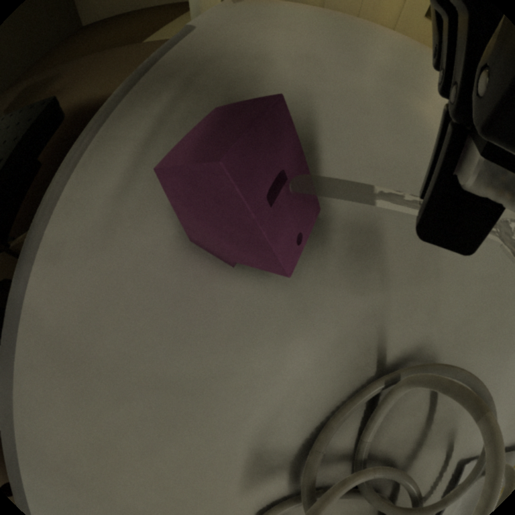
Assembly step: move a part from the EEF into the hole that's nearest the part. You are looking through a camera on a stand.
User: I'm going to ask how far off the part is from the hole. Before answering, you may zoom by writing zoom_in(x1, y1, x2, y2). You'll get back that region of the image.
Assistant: zoom_in(220, 70, 430, 280)
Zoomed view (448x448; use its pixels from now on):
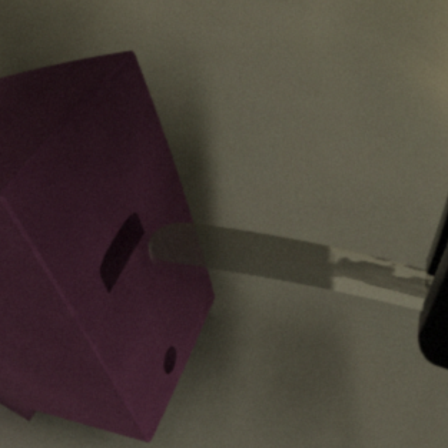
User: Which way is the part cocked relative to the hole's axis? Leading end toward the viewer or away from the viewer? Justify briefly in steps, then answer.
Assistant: If it were straight, the part would be seen about 62° from end-on
It's seen about 66° from end-on
Its back end leans 66 - 62 = 4° away from the viewer, so its leading end points toward the viewer
Final answer: Toward
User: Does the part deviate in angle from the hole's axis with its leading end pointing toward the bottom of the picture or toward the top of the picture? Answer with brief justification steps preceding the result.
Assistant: Leading end at (152, 239)
30 mm back along its center line: (322, 273)
If it were straight, that would be at (323, 256)
The difference has a component of 16.9 px toward the bottom of the picture
At about 6.33 px/mm, that's 16.9 / 6.33 = 2.7 mm
Its back end leans asin(2.7 / 30) = 5° that way, so its leading end points toward the top of the picture
Final answer: Up
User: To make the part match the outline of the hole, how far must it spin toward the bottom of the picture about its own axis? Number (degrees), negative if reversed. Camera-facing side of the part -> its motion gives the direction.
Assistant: +9
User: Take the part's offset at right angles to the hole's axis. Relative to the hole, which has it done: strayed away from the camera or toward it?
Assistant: away
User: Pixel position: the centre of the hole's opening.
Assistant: (122, 248)
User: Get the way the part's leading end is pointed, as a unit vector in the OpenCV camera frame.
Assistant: [-0.84, -0.28, 0.46]
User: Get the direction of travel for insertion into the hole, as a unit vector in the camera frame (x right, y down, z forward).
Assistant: [-0.81, -0.21, 0.54]
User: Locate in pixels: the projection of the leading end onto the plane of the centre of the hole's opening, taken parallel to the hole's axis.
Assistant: (140, 238)
